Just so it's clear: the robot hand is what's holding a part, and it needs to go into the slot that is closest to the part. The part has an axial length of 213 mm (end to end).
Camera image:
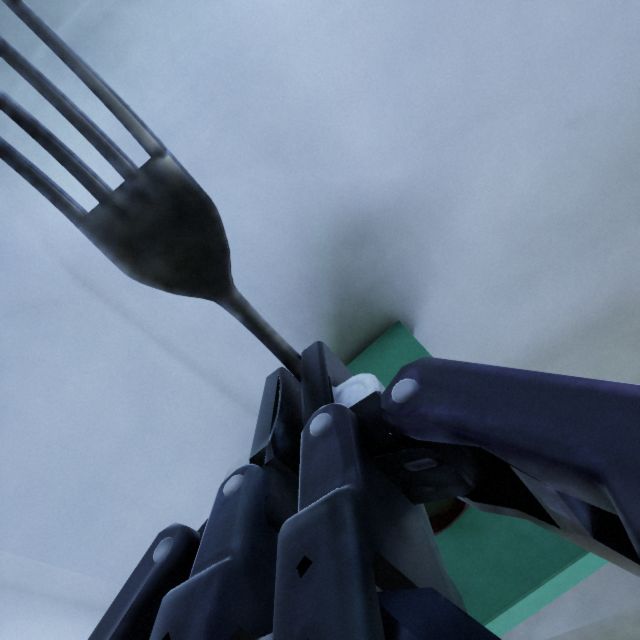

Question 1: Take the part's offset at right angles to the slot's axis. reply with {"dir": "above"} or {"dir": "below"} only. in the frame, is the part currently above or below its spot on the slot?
{"dir": "above"}

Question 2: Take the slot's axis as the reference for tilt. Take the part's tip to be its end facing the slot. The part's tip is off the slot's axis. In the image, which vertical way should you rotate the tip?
Up

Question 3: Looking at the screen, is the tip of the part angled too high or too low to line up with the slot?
Too low

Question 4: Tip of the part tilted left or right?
Left

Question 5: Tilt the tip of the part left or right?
Right

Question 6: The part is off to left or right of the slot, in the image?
Right

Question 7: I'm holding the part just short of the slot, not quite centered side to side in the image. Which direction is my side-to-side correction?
Leftward.
